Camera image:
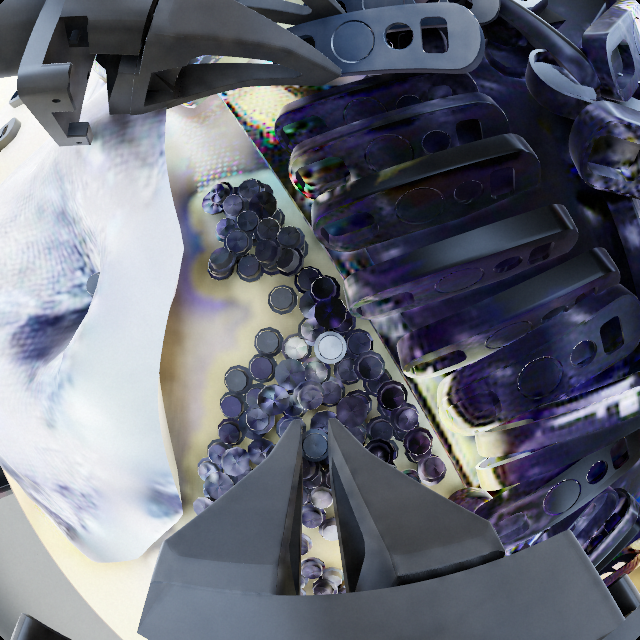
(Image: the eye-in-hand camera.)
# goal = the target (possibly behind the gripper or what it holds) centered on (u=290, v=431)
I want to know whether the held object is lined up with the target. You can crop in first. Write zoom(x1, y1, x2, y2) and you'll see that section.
zoom(260, 380, 370, 490)
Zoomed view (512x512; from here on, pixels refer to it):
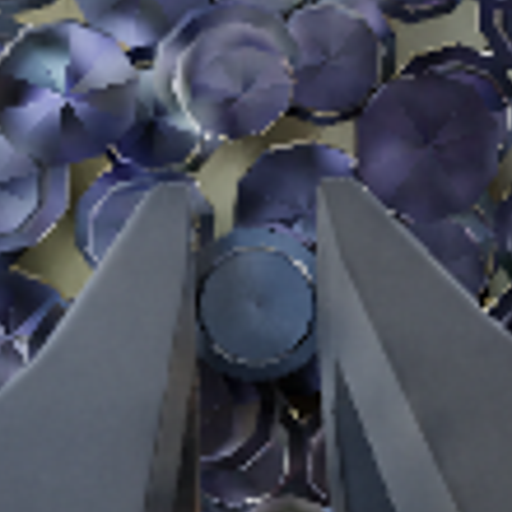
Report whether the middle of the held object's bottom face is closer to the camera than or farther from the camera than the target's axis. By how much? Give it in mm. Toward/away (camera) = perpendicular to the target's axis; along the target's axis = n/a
1.9 mm farther
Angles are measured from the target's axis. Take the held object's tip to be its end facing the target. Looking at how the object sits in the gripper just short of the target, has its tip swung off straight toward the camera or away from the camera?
Its tip has swung 16° away from the camera.
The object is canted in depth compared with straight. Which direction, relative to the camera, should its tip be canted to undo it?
Toward the camera
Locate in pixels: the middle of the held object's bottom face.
(254, 304)
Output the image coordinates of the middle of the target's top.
(140, 239)
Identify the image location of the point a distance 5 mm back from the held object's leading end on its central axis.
(256, 305)
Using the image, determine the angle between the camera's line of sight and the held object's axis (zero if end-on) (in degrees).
3
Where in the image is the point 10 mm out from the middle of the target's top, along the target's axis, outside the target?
(129, 269)
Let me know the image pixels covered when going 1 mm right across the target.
11.3
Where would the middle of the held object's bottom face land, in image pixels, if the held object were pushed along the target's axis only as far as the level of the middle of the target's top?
(255, 284)
